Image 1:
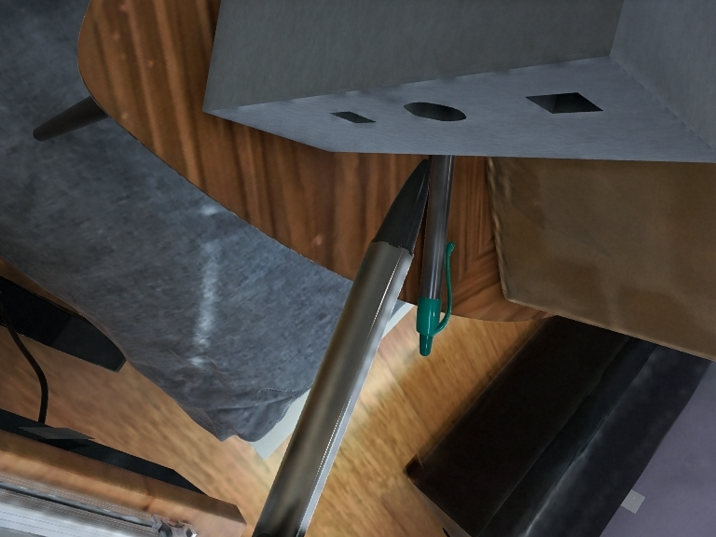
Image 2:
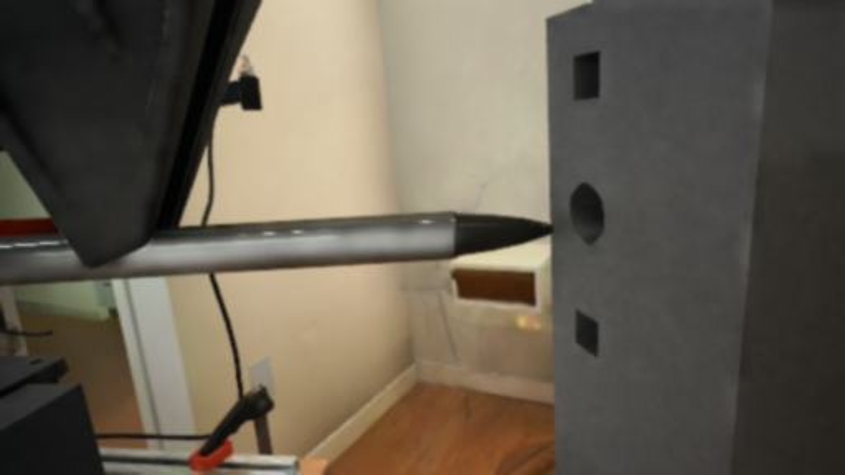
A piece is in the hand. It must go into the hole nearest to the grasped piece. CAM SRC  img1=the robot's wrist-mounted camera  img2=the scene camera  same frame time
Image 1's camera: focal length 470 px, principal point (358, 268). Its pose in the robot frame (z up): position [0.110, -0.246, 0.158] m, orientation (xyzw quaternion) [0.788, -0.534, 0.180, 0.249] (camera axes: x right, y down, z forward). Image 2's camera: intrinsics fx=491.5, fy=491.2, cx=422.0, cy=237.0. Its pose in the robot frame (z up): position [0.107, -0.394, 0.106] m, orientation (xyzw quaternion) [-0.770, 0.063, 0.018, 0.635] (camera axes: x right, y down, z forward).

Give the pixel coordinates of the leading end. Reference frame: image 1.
(426, 160)
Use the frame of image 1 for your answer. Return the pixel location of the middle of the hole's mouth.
(434, 112)
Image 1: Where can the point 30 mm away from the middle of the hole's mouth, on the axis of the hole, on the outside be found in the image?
(400, 266)
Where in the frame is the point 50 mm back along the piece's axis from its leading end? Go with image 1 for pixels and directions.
(331, 403)
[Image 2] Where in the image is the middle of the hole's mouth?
(586, 214)
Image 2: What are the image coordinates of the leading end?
(552, 229)
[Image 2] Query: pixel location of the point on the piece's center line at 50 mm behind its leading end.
(289, 242)
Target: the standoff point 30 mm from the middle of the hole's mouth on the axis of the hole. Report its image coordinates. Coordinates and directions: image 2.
(443, 237)
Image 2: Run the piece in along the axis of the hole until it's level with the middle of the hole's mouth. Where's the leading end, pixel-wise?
(592, 222)
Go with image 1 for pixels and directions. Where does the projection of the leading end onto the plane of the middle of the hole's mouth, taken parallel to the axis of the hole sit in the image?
(436, 115)
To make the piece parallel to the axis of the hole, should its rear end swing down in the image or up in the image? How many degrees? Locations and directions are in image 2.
Down, 7°
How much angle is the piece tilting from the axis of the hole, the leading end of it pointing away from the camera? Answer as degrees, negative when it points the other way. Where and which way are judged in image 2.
-13
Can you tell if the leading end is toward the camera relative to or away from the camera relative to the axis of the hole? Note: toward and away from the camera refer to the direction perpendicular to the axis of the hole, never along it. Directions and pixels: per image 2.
Toward
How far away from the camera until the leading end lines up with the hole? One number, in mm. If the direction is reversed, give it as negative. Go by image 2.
+1.5
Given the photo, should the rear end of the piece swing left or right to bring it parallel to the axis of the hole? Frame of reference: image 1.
Right
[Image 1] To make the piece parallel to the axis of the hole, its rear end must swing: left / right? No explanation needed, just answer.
Right
